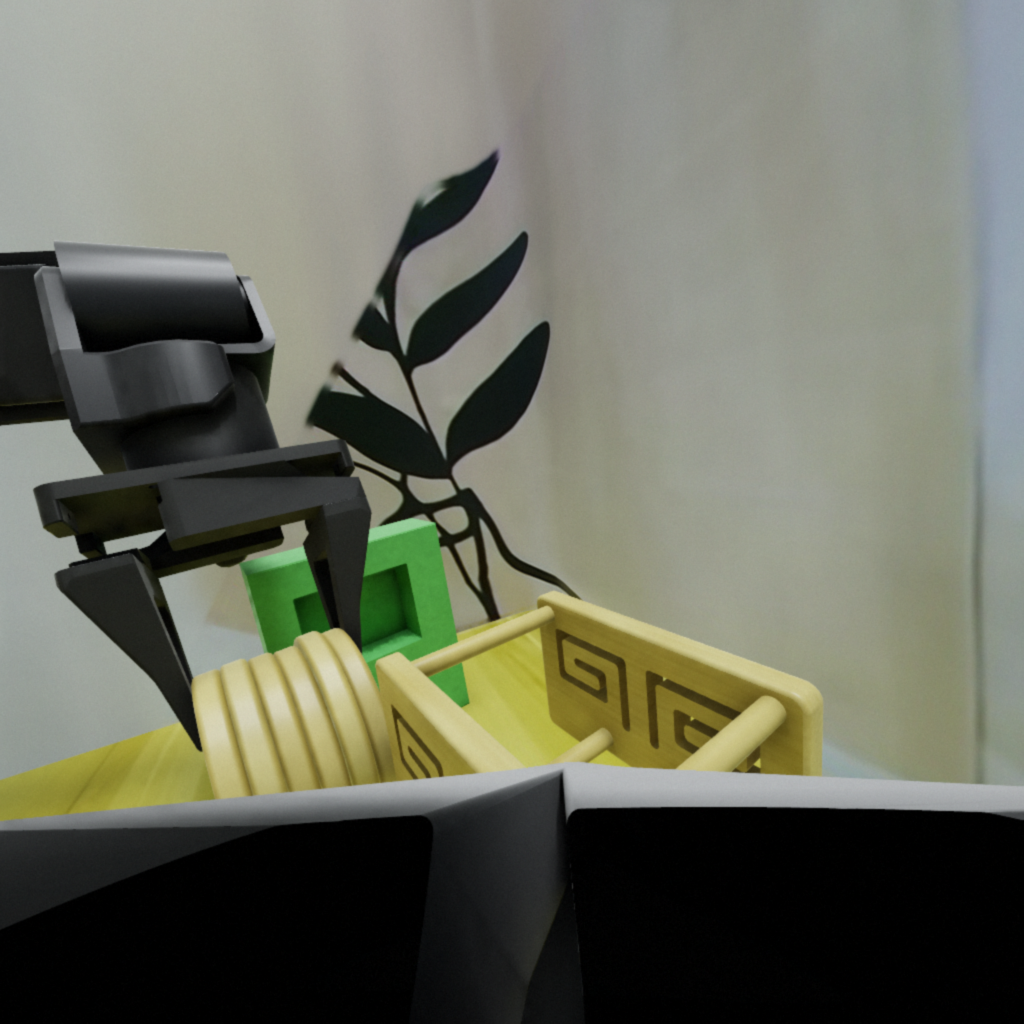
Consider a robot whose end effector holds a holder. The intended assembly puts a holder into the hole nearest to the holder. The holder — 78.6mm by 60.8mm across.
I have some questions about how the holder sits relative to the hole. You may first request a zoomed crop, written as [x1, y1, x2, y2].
[180, 420, 640, 880]
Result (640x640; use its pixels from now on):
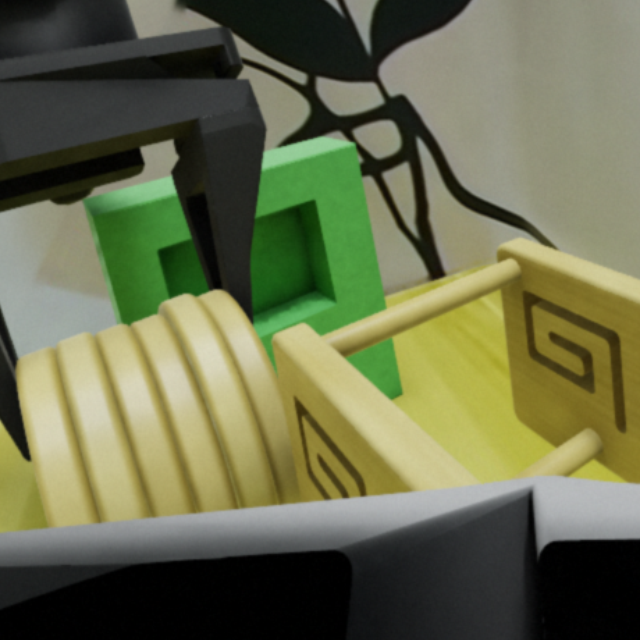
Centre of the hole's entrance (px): (254, 279)
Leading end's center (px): (420, 374)
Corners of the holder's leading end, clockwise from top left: (268, 333), (515, 237), (532, 404), (307, 539)
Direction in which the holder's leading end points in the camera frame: [-0.58, -0.09, 0.81]
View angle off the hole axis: 24°
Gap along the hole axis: 167.1 mm
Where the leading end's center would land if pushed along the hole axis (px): (243, 245)

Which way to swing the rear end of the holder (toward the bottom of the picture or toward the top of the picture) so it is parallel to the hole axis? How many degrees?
Up, 1°

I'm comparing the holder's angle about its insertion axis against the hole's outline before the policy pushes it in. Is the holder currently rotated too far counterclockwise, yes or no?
No.

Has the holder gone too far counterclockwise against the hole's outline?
No

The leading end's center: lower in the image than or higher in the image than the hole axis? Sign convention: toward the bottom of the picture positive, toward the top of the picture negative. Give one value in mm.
-18.3

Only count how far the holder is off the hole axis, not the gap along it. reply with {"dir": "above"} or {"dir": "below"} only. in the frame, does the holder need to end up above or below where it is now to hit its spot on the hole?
{"dir": "below"}

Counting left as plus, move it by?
-5.2 mm

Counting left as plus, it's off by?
5.2 mm
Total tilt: 1°
